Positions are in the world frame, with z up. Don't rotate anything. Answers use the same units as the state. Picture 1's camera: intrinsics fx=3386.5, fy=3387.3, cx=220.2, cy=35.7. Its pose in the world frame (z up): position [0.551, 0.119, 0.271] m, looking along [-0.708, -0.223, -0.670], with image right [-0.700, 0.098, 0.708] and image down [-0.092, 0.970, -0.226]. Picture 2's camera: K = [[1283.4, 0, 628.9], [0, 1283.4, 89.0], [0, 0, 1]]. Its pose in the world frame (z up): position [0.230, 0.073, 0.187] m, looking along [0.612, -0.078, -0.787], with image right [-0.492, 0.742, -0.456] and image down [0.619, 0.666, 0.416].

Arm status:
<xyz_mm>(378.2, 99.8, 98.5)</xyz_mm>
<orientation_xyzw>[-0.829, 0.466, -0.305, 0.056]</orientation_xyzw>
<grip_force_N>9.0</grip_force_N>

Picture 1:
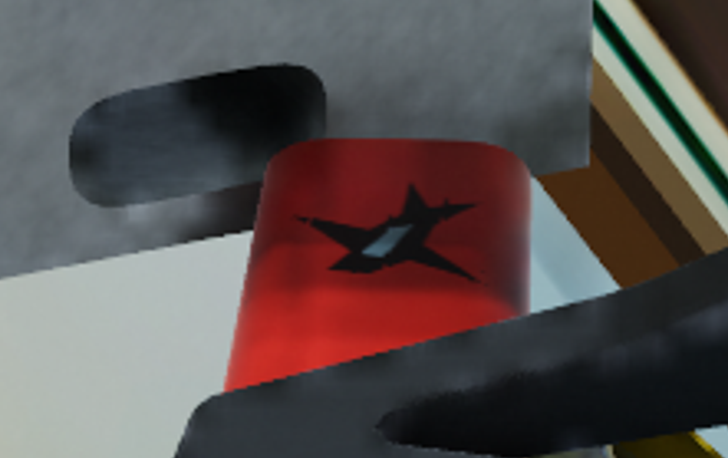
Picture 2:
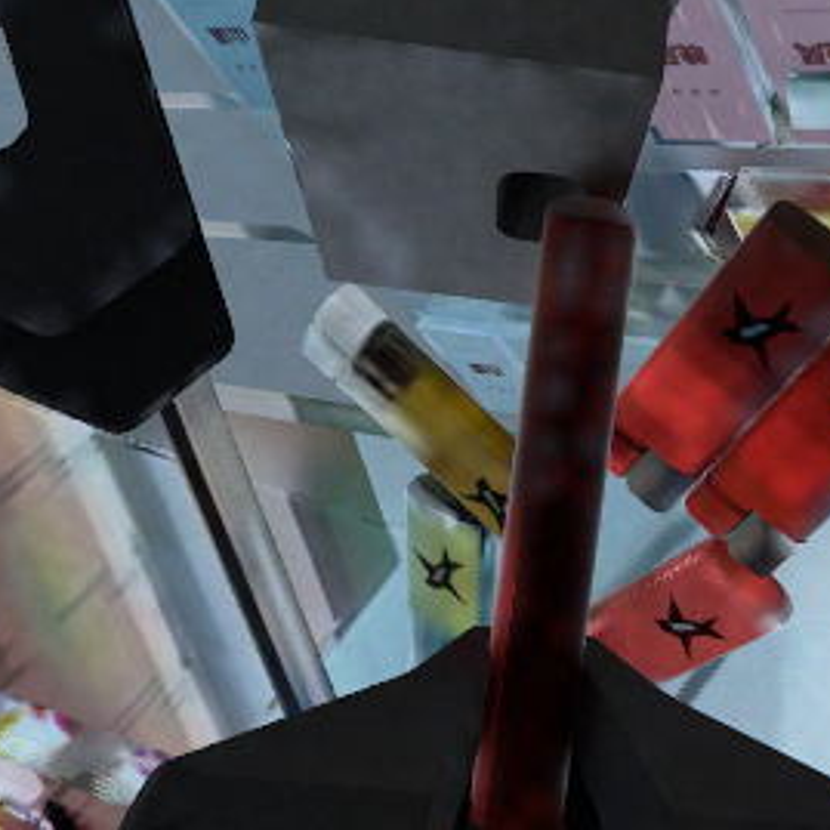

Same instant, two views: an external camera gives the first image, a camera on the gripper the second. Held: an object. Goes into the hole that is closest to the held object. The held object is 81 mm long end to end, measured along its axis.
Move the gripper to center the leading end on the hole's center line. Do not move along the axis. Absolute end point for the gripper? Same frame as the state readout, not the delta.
(394.8, 97.4, 93.4)

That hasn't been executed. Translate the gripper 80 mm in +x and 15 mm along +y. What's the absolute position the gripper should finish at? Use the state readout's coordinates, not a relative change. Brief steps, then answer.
Now at (378.2, 99.8, 98.5)
Move by (80.0, 15.0, 0.0)
x: 378.2 + 80.0 = 458.2
y: 99.8 + 15.0 = 114.8
z: 98.5 + 0.0 = 98.5
So: (458.2, 114.8, 98.5)
